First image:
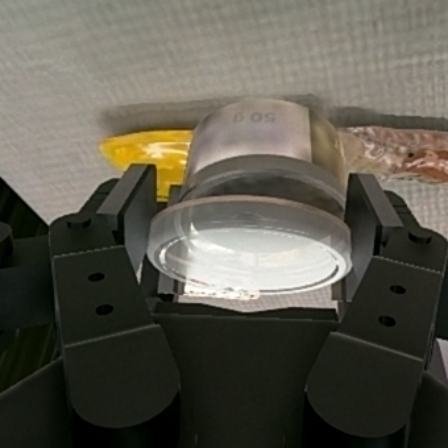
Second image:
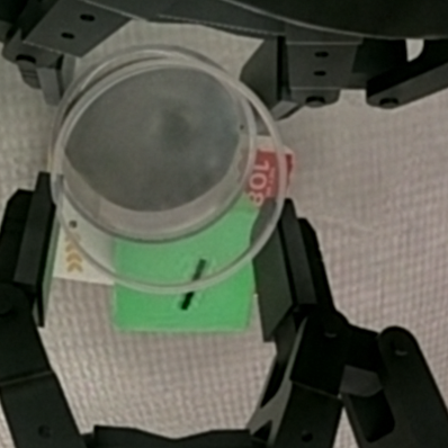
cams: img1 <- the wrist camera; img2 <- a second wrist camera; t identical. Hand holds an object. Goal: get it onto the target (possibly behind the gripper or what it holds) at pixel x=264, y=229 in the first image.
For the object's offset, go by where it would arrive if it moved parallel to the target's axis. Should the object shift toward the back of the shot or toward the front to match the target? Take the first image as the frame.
Toward the back

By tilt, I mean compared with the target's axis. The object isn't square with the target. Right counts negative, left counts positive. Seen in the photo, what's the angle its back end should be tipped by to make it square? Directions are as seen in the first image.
-1.6°

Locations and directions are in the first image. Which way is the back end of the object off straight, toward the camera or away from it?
Away from the camera, by 10.2°.

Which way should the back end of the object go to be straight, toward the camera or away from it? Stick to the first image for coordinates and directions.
Toward the camera, by 10.2°.

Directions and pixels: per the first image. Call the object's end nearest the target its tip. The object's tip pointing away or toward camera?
toward

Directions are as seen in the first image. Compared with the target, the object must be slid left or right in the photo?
Right

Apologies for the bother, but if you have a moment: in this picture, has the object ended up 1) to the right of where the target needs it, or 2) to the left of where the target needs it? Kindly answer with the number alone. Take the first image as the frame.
2
